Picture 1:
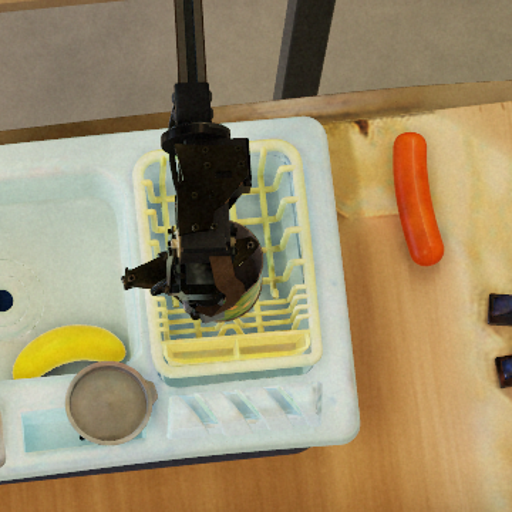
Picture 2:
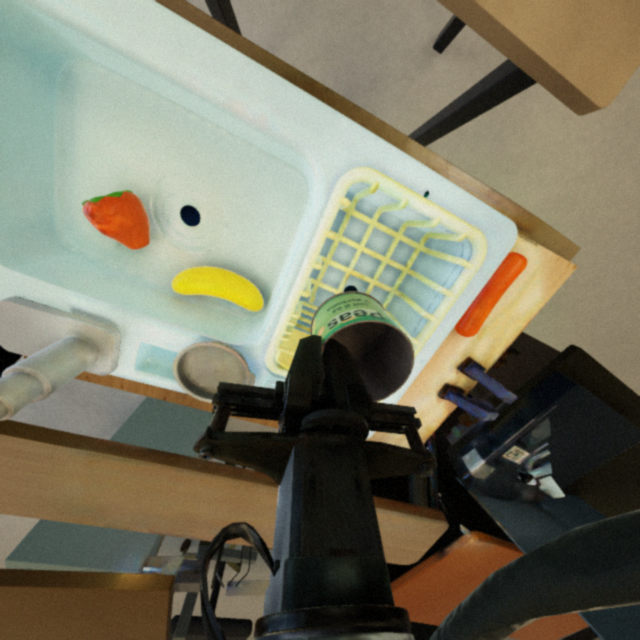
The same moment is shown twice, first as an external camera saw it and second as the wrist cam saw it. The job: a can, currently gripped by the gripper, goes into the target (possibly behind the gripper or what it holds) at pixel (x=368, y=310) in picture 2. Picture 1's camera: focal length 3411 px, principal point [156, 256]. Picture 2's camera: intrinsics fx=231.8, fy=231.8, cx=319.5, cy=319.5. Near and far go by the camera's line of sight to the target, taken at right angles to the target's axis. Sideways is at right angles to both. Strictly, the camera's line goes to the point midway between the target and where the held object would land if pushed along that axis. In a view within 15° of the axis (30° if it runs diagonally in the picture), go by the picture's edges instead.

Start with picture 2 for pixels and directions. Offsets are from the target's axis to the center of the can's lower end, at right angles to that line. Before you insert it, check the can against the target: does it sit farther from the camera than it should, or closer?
Farther

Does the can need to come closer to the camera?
Yes.

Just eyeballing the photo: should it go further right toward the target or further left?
It should go further right.
